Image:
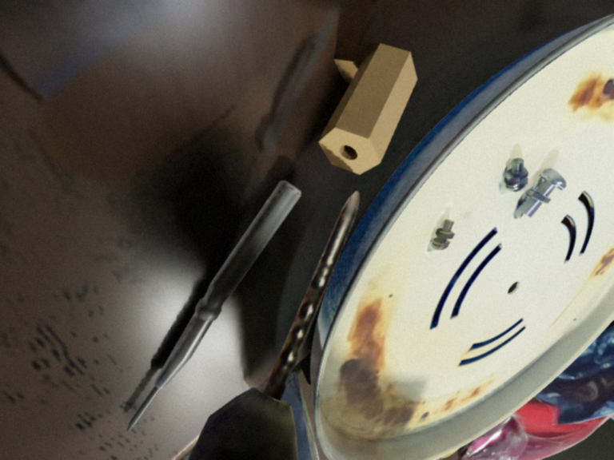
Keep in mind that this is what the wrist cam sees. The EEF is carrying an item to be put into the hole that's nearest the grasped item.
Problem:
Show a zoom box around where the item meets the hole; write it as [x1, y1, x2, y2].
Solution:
[270, 110, 460, 300]
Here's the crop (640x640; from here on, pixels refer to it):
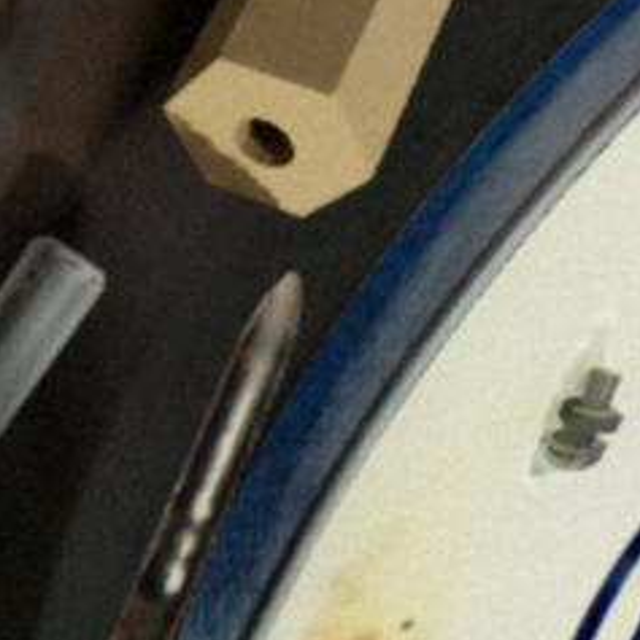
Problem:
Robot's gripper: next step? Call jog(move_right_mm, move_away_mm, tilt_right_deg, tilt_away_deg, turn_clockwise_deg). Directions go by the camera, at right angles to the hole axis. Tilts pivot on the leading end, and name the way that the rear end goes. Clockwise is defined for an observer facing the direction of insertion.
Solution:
jog(-6.6, -8.8, -1, 0, 0)
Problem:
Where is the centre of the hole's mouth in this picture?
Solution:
(263, 143)
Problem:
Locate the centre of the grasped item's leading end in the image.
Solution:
(294, 277)
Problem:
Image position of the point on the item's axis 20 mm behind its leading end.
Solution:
(200, 492)
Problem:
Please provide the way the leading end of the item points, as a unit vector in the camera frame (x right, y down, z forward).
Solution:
[0.40, -0.84, 0.37]
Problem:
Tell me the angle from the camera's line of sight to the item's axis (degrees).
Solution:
58
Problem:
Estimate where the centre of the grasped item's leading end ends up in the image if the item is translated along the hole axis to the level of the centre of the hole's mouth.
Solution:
(311, 239)
